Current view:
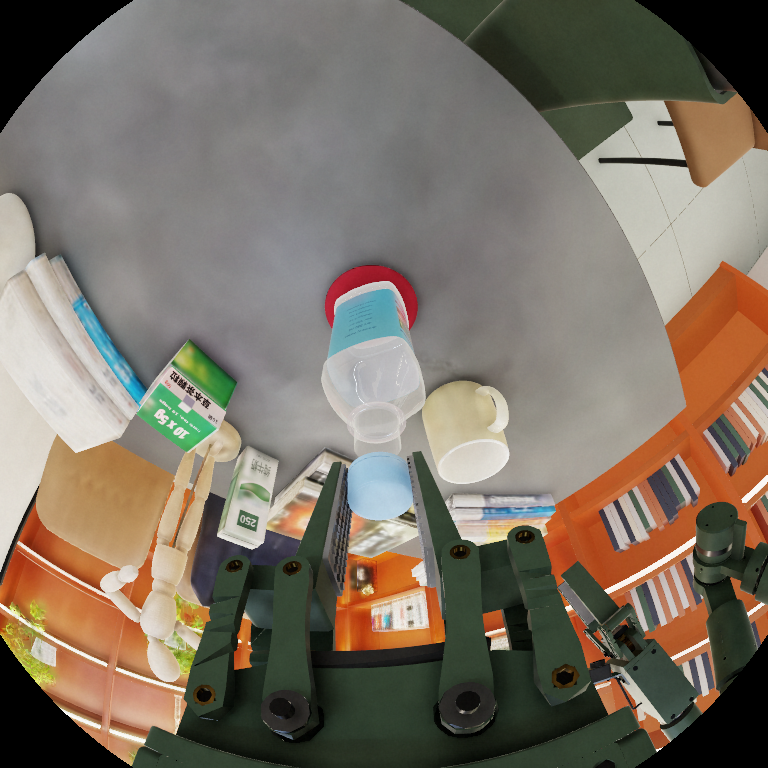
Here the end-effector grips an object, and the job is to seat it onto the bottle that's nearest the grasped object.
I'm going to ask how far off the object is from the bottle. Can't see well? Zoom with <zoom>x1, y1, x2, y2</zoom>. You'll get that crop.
<zoom>290, 380, 470, 560</zoom>
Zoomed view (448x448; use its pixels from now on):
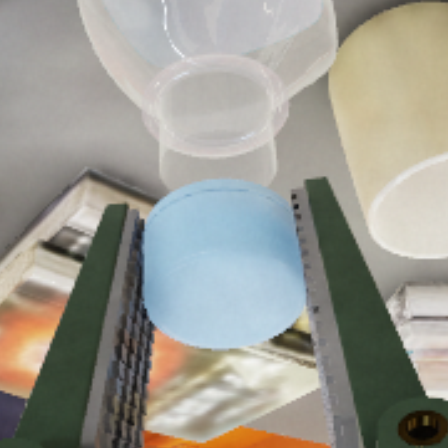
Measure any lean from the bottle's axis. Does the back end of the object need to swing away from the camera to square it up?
Yes
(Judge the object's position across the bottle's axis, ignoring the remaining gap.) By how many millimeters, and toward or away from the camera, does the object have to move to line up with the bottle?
4 mm toward the camera.
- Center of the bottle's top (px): x=215, y=111
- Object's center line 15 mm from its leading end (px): x=224, y=290
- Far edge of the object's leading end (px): x=223, y=282
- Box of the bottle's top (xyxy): [141, 56, 289, 158]
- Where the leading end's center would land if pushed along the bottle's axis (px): x=215, y=122
